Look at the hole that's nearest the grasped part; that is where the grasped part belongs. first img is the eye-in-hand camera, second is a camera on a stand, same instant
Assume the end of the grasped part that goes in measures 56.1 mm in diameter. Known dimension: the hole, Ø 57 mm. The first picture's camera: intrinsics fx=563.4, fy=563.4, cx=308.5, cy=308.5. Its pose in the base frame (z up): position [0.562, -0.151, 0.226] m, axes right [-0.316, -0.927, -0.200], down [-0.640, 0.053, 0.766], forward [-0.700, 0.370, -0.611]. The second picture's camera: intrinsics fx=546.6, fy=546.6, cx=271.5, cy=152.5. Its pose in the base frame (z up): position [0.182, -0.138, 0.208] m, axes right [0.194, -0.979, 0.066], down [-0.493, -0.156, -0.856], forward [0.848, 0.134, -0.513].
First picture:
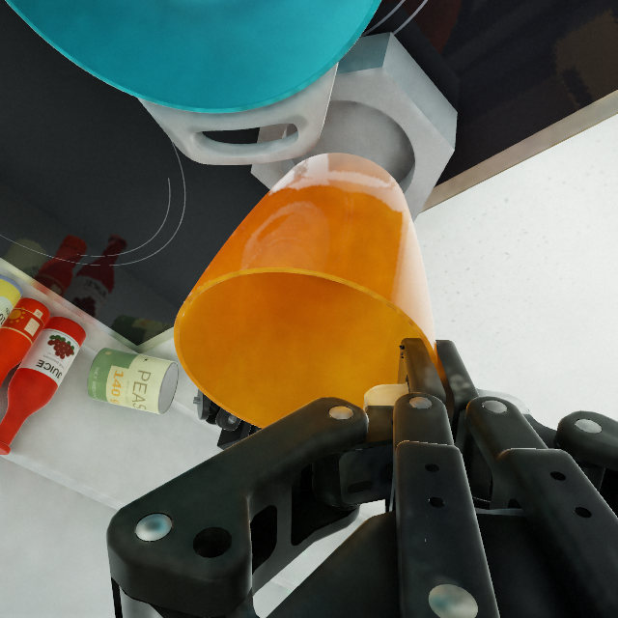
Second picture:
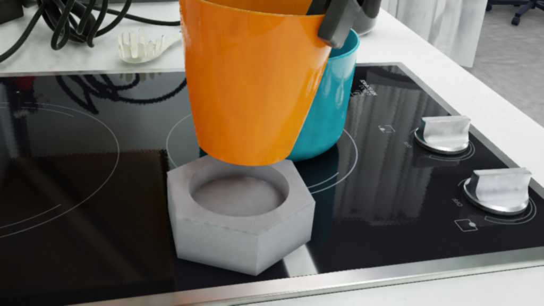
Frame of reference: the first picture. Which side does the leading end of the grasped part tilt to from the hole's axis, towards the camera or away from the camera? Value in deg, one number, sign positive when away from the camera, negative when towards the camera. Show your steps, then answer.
Leading end at [341, 209]
50 mm back along its center line: [318, 300]
If it were straight, that would be at [316, 308]
The difference has a component of 8.4 px towards the camera
At about 1.88 px/mm, that's 8.4 / 1.88 = 4.5 mm
Its tail end leans asin(4.5 / 50) = 5° that way, so its leading end points away from the camera
So: +5
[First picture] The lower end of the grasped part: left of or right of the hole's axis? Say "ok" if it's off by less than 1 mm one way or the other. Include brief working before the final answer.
Leading end at [341, 209], hole at [346, 163]
Gap along the axis ≈ 28.5 mm
Pushed straight in, it lands at [352, 165]
Its miss has a component of 6.8 px right
Scale that way ≈ 2.39 px/mm
Offset = 6.8 / 2.39 = 2.8 mm
So: Right
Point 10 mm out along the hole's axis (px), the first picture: [342, 177]
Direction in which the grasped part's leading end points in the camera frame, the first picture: [0.19, -0.71, 0.68]
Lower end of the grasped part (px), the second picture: [244, 144]
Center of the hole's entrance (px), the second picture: [239, 185]
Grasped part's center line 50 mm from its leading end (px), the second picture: [254, 54]
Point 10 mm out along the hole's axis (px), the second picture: [239, 171]
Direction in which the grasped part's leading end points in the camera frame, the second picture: [-0.12, 0.89, 0.45]
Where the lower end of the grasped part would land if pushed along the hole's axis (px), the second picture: [242, 188]
